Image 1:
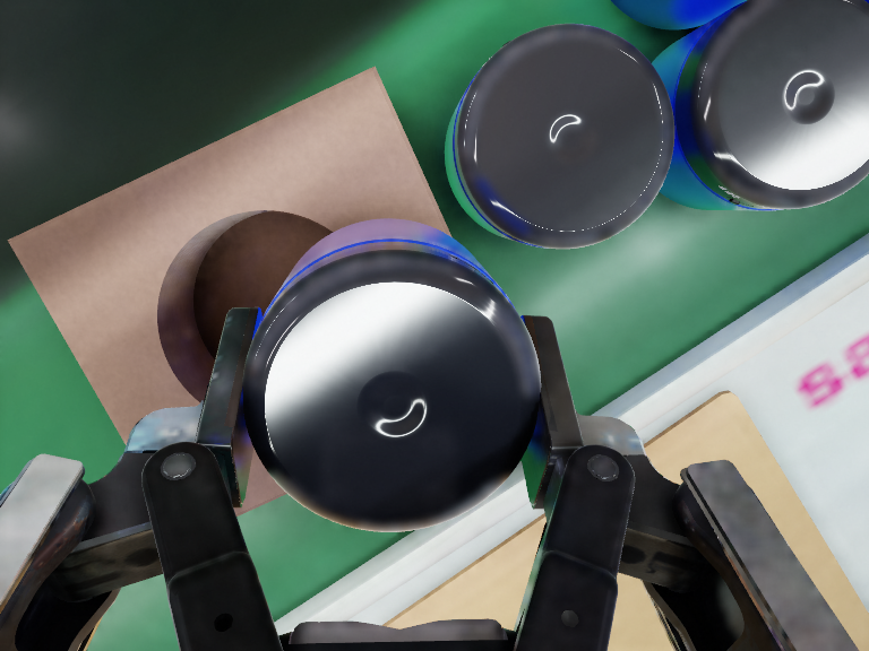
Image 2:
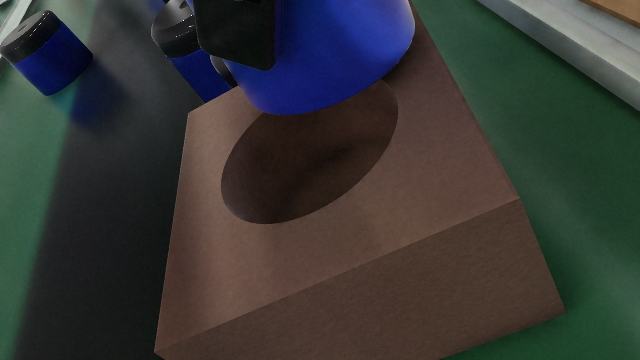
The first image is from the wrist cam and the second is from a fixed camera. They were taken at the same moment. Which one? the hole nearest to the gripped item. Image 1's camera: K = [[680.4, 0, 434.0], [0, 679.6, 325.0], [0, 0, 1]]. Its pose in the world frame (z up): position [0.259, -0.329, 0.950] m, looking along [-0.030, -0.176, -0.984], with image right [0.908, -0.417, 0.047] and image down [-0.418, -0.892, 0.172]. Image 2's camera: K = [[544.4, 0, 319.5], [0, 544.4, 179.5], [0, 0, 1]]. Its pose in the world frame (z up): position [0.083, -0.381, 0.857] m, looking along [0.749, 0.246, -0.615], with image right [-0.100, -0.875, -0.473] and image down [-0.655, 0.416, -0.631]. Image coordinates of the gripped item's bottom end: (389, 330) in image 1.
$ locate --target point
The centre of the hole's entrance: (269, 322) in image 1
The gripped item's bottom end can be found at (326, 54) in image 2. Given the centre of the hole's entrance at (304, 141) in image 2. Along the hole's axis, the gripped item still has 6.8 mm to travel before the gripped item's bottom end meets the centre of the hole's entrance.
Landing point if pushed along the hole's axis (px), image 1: (389, 326)
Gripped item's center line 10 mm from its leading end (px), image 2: (314, 28)
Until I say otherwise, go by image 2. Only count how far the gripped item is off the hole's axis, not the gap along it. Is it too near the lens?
No
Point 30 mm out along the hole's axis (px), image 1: (244, 344)
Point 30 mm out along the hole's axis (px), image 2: (248, 65)
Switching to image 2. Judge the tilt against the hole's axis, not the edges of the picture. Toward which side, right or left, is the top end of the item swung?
right
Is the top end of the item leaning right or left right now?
Right
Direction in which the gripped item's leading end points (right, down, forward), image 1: [-0.08, -0.26, 0.96]
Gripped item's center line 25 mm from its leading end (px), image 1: (391, 360)
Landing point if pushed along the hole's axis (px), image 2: (336, 70)
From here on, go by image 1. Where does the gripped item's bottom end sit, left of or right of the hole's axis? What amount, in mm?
32.4 mm right
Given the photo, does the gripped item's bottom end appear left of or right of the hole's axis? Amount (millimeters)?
32.4 mm right
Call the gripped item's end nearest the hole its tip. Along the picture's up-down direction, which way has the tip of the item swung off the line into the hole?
Upward
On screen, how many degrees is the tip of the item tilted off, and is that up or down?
5°, up
